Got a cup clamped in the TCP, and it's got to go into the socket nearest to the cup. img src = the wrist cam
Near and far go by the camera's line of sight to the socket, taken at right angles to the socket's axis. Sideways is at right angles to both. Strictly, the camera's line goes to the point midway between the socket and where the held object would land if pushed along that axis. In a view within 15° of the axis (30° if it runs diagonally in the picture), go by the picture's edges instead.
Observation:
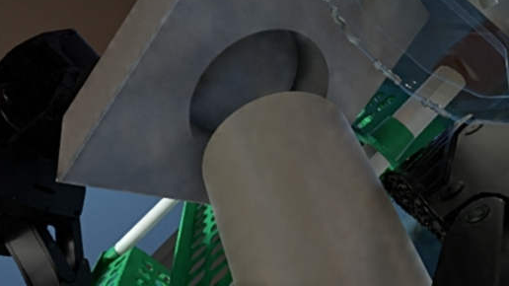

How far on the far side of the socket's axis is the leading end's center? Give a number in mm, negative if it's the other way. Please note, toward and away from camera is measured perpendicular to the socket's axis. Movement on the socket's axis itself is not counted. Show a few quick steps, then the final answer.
Leading end at [281, 157], socket at [266, 102]
Gap along the axis ≈ 19.3 mm
Pushed straight in, it lands at [263, 135]
Its miss has a component of 22.6 px further from the camera
Scale that way ≈ 1.41 px/mm
Offset = 22.6 / 1.41 = 16.0 mm
So: +16.0
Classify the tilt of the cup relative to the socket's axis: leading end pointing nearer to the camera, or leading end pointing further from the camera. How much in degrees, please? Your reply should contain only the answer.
further, 7°
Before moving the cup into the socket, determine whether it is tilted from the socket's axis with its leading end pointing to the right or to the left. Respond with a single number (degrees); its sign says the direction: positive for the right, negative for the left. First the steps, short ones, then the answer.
Leading end at [281, 157]
50 mm back along its center line: [320, 253]
If it were straight, that would be at [347, 243]
The difference has a component of 26.0 px to the left
At about 2.9 px/mm, that's 26.0 / 2.9 = 9.0 mm
Its rear end leans asin(9.0 / 50) = 10° that way, so its leading end points to the right
So: +10
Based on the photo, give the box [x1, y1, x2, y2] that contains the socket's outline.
[189, 29, 328, 165]
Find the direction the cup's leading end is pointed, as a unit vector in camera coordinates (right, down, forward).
[-0.30, -0.43, 0.85]
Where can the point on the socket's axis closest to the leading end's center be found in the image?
[285, 123]
